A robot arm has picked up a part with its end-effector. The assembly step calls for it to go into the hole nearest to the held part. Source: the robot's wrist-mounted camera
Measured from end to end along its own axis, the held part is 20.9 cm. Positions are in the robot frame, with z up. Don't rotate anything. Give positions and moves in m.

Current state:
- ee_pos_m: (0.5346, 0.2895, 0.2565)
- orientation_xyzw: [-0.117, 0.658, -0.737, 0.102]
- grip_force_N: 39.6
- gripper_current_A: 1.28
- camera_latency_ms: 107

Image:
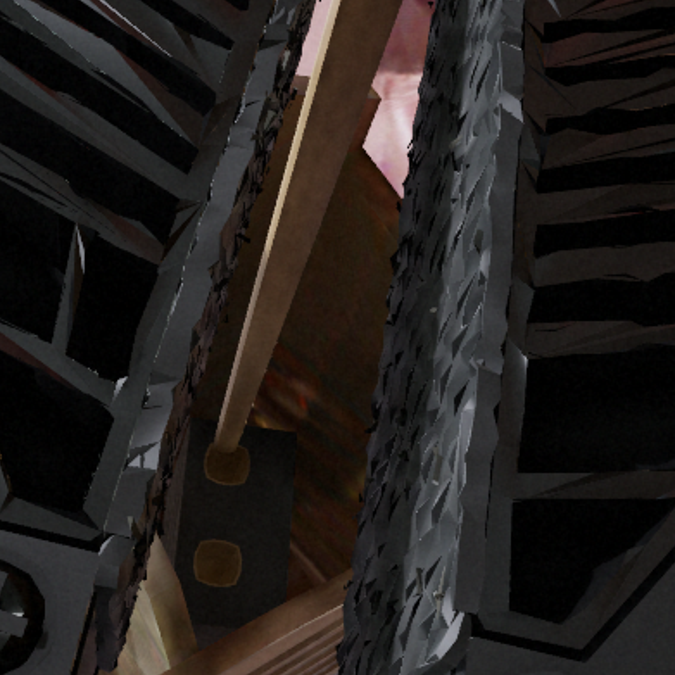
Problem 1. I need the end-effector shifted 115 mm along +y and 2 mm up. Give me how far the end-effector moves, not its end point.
(0.0000, 0.1150, 0.0020)
